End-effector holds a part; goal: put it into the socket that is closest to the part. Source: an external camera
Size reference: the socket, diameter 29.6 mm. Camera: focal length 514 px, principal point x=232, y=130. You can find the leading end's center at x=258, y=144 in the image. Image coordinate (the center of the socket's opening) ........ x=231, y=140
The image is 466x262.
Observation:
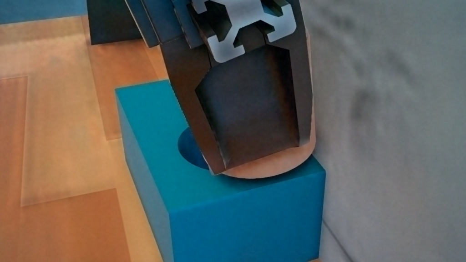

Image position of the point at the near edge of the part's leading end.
x=260, y=179

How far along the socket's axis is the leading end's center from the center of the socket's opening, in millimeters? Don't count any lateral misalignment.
4.6 mm

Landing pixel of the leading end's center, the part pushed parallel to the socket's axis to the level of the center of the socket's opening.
x=258, y=159

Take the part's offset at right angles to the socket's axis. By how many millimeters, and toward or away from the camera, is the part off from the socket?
9.4 mm toward the camera.

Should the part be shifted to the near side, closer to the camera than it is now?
No

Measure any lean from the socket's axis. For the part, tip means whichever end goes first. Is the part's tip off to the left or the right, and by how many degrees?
The right, 6.5°

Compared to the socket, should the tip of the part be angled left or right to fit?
Left.
